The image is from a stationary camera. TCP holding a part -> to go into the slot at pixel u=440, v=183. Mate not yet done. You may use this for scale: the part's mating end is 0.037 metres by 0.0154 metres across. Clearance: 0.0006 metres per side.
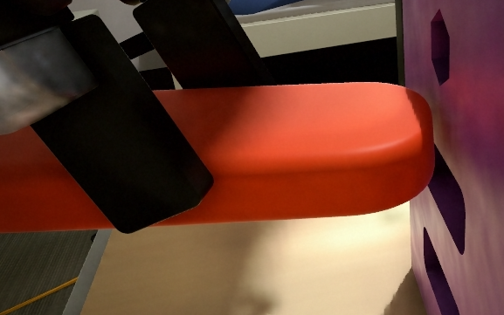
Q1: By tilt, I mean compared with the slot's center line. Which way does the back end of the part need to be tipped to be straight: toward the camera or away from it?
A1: The back end needs to be tipped toward the camera.
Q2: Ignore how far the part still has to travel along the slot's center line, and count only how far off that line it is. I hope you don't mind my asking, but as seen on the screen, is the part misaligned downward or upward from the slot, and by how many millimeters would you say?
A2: Upward, 10.2 mm
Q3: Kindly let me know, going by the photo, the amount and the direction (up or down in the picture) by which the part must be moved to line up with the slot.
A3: Down, 10.2 mm
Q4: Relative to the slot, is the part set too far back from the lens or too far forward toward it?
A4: Too far forward toward the lens, 10.1 mm.
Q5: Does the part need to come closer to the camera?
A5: No.
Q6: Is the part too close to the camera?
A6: Yes.
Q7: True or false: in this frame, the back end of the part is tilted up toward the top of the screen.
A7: True
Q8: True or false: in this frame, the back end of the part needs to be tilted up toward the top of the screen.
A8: False
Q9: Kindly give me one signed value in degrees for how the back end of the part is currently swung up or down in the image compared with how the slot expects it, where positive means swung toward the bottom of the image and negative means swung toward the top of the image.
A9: -5°
